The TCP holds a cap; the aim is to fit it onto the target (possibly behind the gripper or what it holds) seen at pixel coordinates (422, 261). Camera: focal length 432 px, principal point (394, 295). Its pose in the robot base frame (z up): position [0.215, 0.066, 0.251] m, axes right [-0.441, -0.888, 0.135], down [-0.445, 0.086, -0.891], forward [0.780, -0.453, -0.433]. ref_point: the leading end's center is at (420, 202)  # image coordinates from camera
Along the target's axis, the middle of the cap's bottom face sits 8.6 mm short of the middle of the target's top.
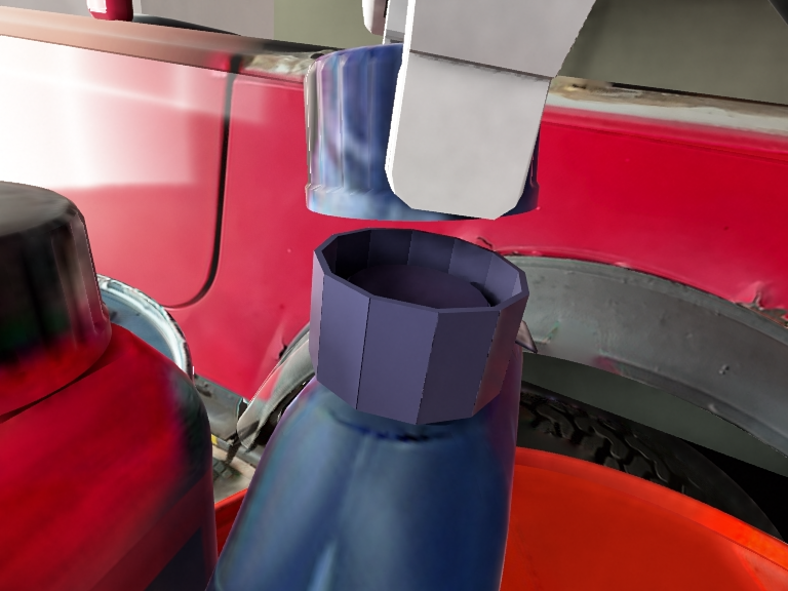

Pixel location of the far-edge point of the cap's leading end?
(424, 191)
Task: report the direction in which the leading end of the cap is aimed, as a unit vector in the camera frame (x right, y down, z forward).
[0.01, 0.94, 0.33]
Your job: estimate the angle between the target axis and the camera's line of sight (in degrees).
69°
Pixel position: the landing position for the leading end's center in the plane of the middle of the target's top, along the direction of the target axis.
(414, 240)
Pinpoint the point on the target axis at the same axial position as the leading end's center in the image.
(429, 219)
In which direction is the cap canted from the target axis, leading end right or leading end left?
right
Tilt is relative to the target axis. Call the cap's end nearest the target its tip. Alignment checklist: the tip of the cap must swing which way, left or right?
left
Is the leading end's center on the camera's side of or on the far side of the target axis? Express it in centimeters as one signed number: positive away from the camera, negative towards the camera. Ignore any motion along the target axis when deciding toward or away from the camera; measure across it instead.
+1.26
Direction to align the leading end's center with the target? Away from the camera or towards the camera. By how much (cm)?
towards, 1.26 cm
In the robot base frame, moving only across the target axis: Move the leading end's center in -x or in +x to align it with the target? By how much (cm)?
-x, 1.19 cm
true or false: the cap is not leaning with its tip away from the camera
true
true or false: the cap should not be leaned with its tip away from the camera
false
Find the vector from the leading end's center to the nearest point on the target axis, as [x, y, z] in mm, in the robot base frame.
[-11.9, 4.7, 0.0]
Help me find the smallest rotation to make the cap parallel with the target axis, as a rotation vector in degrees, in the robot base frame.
[4, -10, 0]
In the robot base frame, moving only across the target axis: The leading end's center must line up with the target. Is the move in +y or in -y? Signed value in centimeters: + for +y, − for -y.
+0.47
